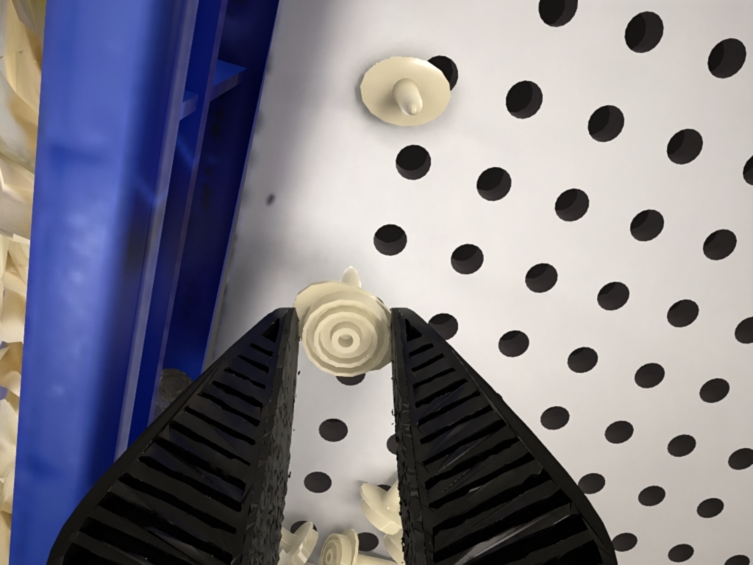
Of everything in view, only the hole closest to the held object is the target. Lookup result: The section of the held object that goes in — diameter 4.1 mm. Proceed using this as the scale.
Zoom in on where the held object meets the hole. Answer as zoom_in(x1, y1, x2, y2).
zoom_in(270, 130, 470, 330)
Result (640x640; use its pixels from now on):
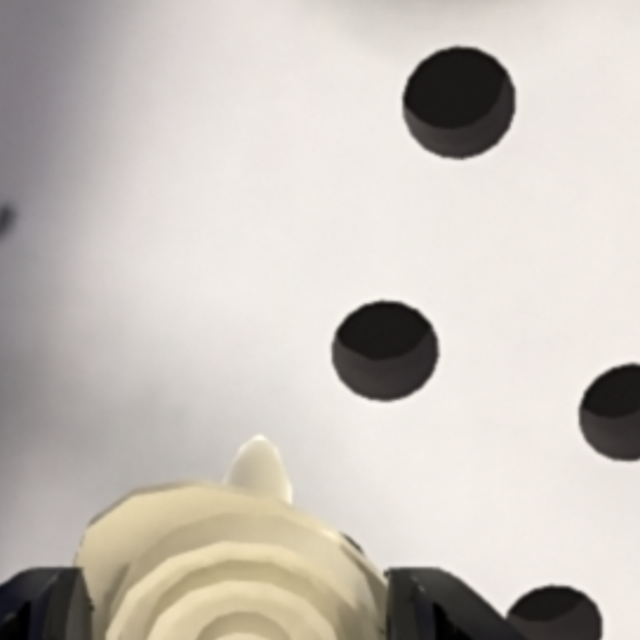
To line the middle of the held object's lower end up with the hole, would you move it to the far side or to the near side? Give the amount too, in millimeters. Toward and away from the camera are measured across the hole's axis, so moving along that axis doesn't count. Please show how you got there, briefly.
Leading end at (260, 434), hole at (385, 351)
Gap along the axis ≈ 32.0 mm
Pushed straight in, it lands at (267, 299)
Its miss has a component of 55.4 px to the near side
Scale that way ≈ 10.07 px/mm
Offset = 55.4 / 10.07 = 5.5 mm
=> 5.5 mm to the far side
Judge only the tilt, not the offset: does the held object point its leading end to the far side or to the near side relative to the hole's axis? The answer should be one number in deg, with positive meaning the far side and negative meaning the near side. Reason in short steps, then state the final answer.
If it were straight, the held object would be seen about 23° from end-on
It's seen about 22° from end-on
Its back end leans 23 - 22 = 1° to the near side, so its leading end points to the far side
=> 1
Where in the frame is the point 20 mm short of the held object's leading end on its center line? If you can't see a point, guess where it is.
(252, 542)
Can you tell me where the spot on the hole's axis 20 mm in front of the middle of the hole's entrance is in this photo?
(394, 434)
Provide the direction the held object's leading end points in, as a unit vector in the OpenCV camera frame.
[-0.01, -0.40, 0.92]
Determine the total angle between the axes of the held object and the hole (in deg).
1
